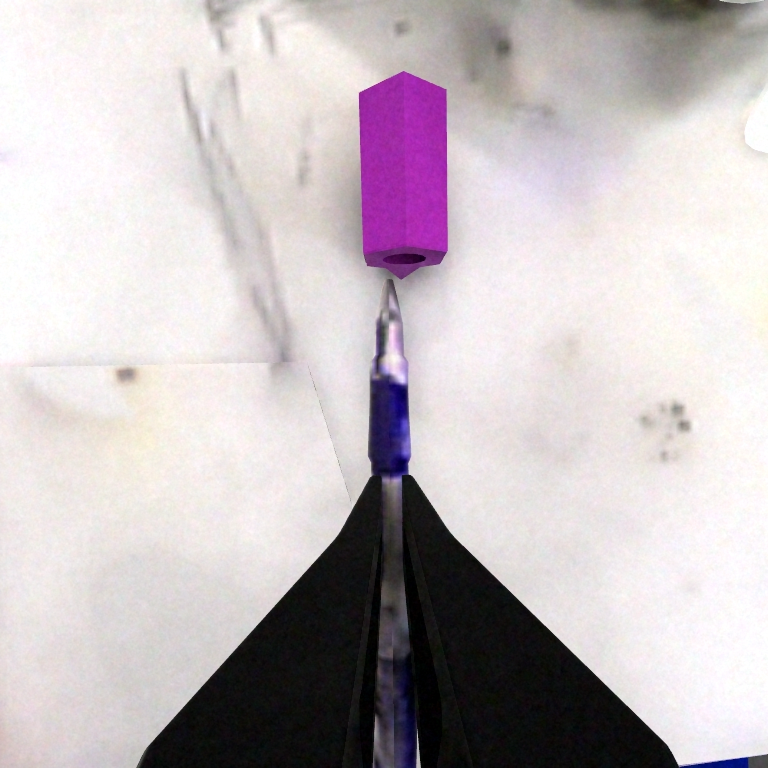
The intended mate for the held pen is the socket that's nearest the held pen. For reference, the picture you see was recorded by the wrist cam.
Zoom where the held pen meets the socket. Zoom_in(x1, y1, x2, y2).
zoom_in(340, 210, 540, 410)
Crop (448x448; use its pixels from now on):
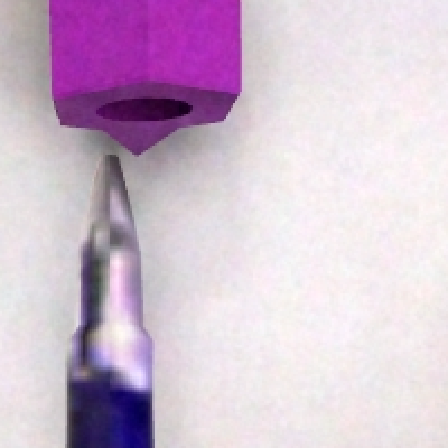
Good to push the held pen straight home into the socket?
No. Swing the held pen's back end 10° farther from the camera, pivoting on its leading end. Move the held pen 5.1 mm right and 1.7 mm closer to the camera. Then guide it straight in.
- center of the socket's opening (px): (144, 111)
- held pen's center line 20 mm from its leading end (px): (110, 297)
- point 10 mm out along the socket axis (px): (145, 184)
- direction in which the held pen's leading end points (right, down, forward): [-0.01, -1.00, 0.08]
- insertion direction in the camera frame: [-0.02, -1.00, -0.09]
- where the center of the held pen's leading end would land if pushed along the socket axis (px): (107, 115)
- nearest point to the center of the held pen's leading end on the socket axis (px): (144, 154)
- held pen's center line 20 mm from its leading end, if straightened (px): (111, 300)
